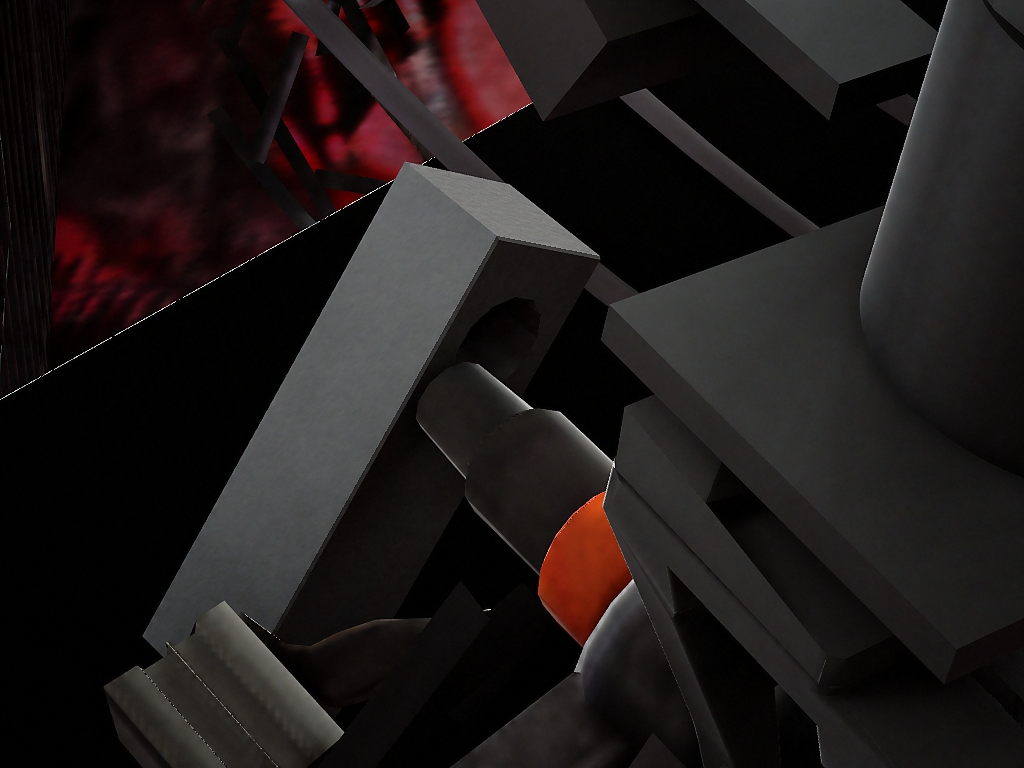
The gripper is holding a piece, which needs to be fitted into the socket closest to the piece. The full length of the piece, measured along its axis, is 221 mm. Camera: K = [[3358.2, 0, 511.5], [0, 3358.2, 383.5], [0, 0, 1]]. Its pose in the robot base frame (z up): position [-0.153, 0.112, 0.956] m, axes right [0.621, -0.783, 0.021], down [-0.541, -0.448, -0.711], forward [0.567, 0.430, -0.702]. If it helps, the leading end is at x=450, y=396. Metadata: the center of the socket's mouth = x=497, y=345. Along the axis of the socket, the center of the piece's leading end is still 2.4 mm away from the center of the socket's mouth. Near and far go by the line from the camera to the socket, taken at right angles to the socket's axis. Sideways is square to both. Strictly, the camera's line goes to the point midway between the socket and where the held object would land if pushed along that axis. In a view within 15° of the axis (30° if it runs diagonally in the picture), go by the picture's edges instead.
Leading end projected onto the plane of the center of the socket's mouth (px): x=441, y=388
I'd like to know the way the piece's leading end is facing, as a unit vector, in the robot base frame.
[0.25, 0.97, 0.00]
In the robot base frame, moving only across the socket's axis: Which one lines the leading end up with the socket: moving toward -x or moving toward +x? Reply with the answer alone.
+x
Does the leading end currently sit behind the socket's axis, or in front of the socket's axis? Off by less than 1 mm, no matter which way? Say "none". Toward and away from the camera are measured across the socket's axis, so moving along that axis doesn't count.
In front
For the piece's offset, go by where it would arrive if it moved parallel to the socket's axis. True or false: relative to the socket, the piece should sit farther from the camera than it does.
True
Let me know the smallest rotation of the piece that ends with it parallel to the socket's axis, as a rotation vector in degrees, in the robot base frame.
[0, 0, 3]
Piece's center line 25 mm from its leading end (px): x=543, y=487
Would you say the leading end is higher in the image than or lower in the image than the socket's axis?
Lower
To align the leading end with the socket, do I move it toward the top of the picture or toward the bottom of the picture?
Up
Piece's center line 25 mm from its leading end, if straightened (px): x=551, y=483
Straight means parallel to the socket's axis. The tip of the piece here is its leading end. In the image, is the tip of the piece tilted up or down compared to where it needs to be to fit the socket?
up
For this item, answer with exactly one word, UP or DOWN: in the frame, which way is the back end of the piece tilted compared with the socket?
DOWN
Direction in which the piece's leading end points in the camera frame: [-0.60, -0.57, 0.56]
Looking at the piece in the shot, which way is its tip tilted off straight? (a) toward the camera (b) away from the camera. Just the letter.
b
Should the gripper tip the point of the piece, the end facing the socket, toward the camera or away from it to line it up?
Toward the camera
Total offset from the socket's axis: 12.1 mm
